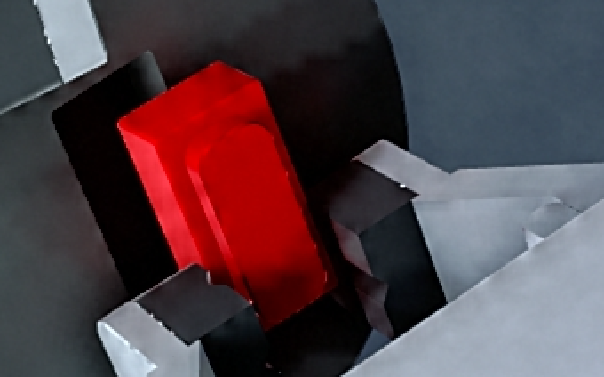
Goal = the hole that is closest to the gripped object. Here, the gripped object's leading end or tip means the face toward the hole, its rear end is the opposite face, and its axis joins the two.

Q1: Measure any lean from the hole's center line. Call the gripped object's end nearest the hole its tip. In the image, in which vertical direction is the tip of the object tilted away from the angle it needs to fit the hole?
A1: Up
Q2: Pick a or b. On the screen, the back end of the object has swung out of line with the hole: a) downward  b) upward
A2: a
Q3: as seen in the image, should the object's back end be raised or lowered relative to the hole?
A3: it should be raised.
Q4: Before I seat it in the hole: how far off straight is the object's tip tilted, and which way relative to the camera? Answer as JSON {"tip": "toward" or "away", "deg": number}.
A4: {"tip": "away", "deg": 4.7}
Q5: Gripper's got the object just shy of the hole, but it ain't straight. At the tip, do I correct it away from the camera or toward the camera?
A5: Toward
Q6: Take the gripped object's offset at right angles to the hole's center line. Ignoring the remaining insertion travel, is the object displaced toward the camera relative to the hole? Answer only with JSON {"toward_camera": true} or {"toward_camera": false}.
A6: {"toward_camera": false}
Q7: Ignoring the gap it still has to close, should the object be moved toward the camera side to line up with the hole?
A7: Yes
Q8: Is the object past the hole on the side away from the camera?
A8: Yes
